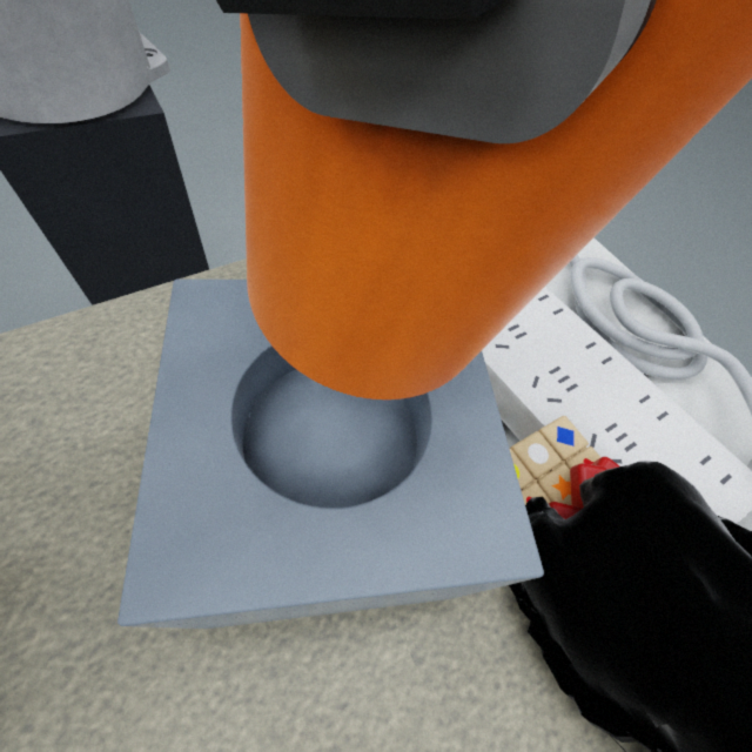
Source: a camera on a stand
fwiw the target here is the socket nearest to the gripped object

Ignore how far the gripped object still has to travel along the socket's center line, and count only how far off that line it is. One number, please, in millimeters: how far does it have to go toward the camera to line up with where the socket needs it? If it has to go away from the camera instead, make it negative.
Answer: +8.4 mm
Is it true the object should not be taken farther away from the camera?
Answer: Yes
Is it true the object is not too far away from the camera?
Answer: No
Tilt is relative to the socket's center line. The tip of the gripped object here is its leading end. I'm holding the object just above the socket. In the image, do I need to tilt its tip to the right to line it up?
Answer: Yes
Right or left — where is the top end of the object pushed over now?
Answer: It is pushed over to the right.
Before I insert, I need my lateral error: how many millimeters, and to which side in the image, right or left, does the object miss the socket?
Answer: 5.0 mm, right
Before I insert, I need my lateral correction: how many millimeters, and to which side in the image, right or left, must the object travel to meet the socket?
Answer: 5.0 mm, left
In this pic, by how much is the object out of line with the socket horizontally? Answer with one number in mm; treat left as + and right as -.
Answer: -5.0 mm
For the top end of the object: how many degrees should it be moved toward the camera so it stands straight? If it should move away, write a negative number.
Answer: -5°
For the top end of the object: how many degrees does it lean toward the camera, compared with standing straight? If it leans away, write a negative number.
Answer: +5°
